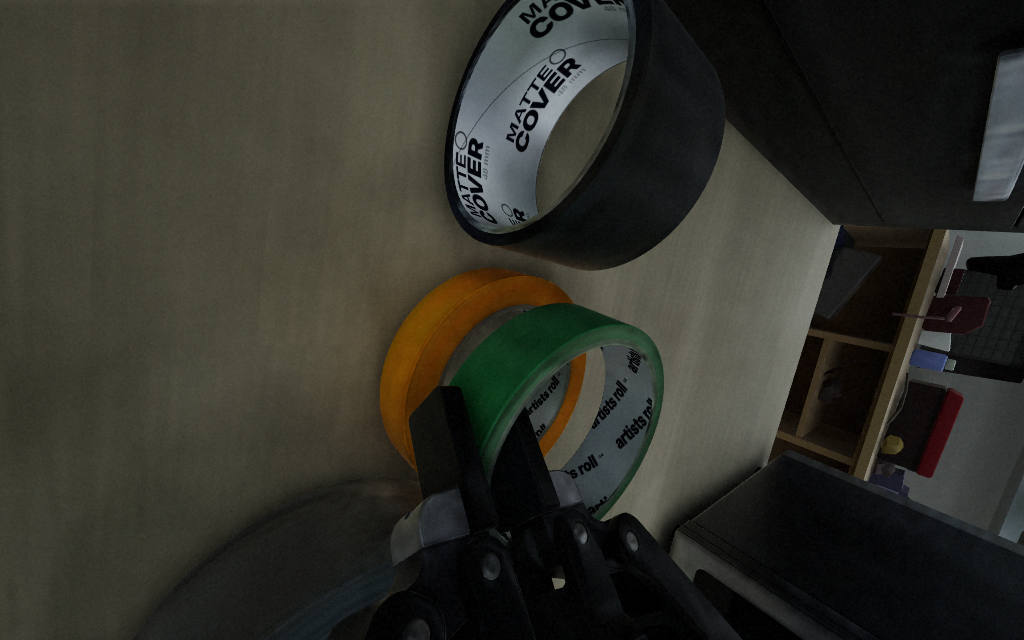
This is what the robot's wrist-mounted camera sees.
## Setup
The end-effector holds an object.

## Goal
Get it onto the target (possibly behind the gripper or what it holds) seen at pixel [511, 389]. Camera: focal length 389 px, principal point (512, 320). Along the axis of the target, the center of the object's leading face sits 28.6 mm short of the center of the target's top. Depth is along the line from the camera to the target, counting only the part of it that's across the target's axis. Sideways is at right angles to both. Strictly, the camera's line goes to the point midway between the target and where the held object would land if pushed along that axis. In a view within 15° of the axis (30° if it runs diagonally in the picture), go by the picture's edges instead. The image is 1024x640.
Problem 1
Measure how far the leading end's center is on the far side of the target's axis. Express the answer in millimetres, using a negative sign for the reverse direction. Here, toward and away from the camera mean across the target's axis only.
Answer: -11.7

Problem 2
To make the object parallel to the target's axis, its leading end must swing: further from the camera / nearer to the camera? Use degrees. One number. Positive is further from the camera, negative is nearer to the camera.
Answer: -1
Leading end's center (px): (536, 414)
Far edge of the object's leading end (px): (590, 444)
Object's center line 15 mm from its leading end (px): (562, 434)
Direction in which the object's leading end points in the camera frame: [-0.58, -0.31, 0.75]
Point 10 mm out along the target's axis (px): (526, 397)
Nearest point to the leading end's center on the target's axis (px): (556, 415)
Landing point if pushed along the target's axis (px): (492, 387)
